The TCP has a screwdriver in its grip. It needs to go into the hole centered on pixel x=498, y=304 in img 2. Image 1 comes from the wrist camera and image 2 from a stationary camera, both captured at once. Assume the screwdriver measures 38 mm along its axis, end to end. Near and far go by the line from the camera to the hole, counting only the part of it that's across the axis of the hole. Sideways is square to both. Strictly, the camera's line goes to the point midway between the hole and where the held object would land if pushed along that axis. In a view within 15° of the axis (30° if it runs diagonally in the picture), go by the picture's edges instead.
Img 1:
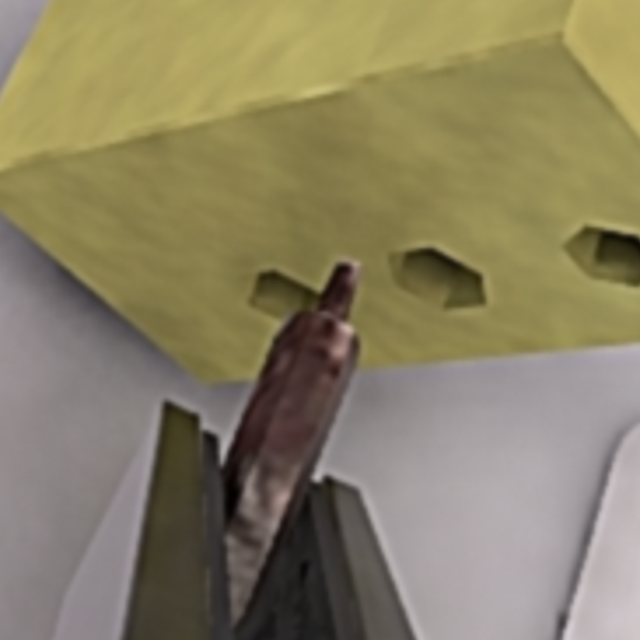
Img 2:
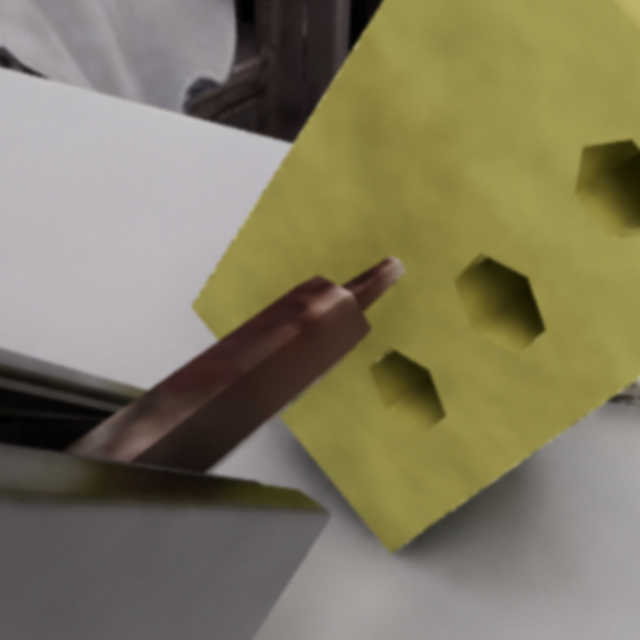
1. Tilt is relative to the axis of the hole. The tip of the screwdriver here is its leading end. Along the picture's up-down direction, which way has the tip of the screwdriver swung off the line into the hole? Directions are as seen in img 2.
Upward
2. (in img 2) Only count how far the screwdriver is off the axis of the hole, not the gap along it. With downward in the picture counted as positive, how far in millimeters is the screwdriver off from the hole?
-8.9 mm
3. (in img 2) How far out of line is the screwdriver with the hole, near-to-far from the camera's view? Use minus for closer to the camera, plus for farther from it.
+3.8 mm
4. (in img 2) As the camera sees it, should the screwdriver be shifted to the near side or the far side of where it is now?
the near side
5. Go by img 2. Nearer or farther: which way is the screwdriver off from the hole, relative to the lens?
Farther
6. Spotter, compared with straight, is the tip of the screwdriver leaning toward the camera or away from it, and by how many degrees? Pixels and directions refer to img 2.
Toward the camera, 7°
